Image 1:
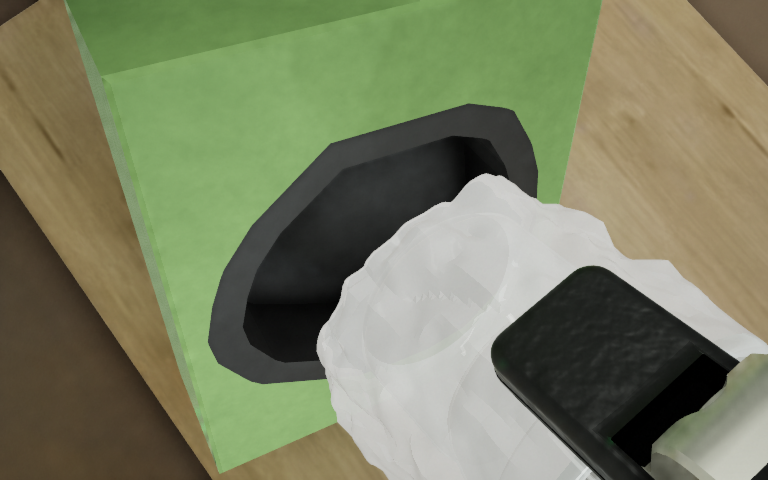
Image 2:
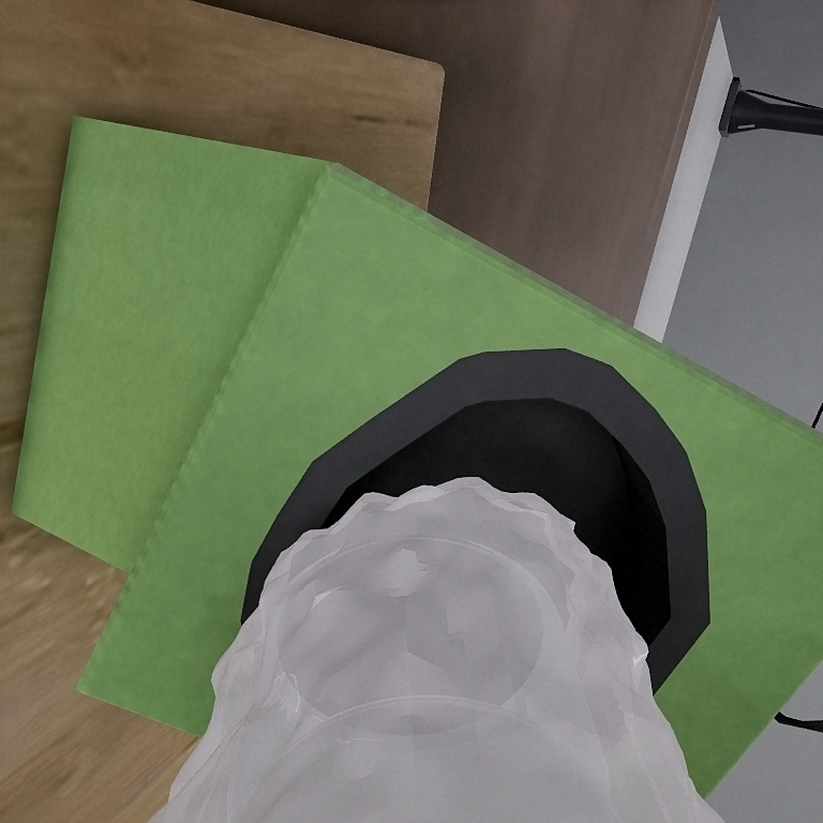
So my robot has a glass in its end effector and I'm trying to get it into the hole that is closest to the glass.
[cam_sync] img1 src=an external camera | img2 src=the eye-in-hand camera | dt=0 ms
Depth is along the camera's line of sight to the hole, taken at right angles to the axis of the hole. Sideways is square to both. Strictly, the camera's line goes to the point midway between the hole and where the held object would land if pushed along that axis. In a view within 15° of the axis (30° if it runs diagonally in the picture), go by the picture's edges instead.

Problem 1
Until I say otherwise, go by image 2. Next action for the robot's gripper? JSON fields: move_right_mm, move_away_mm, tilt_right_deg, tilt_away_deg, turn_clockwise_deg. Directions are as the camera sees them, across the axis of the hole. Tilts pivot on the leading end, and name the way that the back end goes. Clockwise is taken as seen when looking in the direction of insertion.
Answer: {"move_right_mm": 9.9, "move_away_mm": -1.6, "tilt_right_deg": 1, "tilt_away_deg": -7, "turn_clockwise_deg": 0}

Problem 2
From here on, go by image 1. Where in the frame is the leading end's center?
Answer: (430, 288)

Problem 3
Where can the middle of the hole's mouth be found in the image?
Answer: (388, 263)

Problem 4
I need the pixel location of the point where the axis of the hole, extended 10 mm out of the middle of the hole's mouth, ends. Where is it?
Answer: (412, 295)

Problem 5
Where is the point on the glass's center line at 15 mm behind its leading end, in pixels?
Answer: (476, 332)

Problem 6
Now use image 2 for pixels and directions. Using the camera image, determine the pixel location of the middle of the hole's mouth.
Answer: (490, 594)

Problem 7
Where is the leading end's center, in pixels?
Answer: (428, 634)

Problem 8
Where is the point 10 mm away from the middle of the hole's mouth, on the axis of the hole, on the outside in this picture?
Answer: (500, 636)

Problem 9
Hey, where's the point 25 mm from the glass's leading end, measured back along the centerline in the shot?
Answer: (442, 792)

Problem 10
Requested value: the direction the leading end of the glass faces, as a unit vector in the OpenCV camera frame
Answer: [-0.04, -0.44, 0.90]

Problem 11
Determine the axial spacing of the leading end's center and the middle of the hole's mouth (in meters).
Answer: 0.0046 m

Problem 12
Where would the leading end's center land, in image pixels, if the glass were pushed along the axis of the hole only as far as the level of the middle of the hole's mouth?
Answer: (426, 615)

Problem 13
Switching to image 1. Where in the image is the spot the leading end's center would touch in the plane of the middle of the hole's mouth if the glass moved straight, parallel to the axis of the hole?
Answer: (418, 274)

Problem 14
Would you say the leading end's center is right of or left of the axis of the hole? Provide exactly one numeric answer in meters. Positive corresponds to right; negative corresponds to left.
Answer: 0.0036

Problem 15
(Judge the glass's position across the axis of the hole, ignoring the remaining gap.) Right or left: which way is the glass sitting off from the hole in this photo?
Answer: right

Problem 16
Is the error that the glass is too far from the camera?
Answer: Yes
